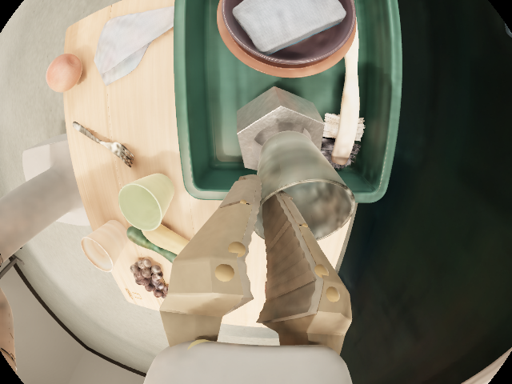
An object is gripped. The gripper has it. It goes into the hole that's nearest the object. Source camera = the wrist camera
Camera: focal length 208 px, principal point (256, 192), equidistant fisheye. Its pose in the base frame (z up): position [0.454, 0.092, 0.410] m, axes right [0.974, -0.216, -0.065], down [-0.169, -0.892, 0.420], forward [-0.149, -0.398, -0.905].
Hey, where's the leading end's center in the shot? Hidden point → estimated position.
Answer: (287, 153)
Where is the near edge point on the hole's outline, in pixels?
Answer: (276, 123)
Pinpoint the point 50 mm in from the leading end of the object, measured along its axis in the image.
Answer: (297, 189)
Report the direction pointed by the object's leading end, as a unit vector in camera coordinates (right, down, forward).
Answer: [-0.06, -0.72, 0.69]
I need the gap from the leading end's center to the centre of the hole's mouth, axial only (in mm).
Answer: 17.3 mm
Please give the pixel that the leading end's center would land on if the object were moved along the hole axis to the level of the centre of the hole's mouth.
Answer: (284, 142)
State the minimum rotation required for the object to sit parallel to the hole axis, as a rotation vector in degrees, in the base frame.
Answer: [8, -1, -1]
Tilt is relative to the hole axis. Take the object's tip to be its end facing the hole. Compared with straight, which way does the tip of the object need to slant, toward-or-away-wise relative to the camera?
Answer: Toward the camera
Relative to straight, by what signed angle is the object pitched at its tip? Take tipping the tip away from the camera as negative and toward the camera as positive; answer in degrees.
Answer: -8°
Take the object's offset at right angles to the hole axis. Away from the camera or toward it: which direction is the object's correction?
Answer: Away from the camera.
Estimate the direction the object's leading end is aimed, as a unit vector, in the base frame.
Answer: [-0.04, 0.38, -0.92]
